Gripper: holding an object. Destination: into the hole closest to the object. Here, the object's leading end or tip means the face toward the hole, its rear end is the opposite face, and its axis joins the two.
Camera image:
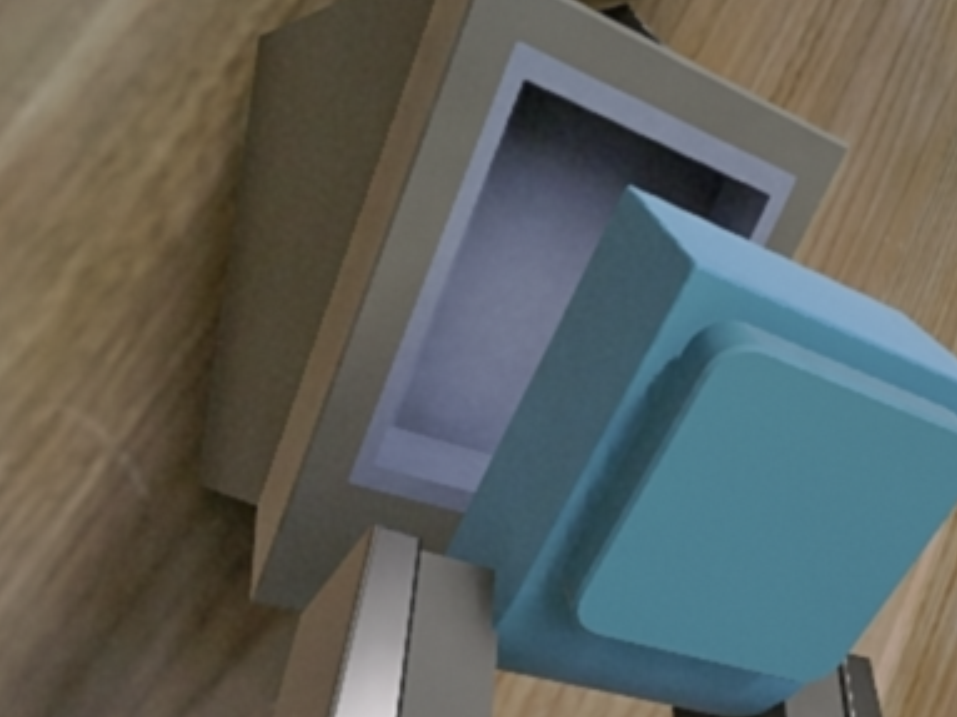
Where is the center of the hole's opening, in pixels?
[571, 331]
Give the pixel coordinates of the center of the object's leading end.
[654, 463]
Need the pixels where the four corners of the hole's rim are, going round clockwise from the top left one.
[524, 78], [771, 195], [608, 528], [373, 465]
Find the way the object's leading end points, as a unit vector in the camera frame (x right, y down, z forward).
[-0.24, -0.52, 0.82]
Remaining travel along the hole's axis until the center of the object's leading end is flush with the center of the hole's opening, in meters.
0.031 m
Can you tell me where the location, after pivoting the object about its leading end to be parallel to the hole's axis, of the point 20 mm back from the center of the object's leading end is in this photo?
[727, 571]
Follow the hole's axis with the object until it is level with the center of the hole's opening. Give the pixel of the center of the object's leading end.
[579, 353]
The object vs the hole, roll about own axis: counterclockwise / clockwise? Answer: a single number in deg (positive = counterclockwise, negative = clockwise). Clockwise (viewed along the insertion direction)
-1
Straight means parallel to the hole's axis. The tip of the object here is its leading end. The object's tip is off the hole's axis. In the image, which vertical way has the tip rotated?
Up
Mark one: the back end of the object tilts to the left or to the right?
left
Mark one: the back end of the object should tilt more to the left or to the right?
right
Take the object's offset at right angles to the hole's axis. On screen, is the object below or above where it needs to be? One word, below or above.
below
